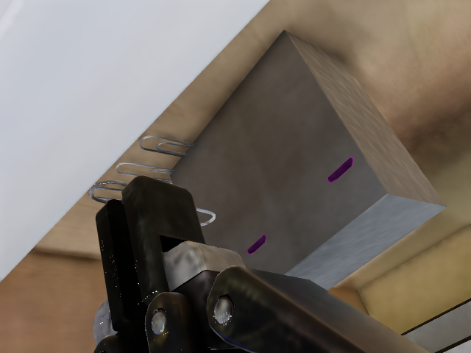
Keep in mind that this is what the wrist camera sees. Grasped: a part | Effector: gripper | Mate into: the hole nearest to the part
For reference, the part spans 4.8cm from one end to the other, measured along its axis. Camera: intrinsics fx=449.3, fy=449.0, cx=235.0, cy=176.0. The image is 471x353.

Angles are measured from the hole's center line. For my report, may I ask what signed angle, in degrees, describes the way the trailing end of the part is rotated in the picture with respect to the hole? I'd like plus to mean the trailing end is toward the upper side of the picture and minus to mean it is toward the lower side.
+7°

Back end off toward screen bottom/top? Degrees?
Toward screen top, 7°

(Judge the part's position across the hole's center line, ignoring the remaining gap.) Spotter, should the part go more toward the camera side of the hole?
No

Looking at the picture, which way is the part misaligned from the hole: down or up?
Up

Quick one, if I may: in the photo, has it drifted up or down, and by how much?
Up, 7.5 mm

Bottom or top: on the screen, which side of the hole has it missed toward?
top

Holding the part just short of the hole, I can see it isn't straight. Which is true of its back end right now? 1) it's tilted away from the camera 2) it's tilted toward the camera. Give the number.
2

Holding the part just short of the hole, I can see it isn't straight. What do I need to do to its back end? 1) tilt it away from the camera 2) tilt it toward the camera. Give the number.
1

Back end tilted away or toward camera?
toward
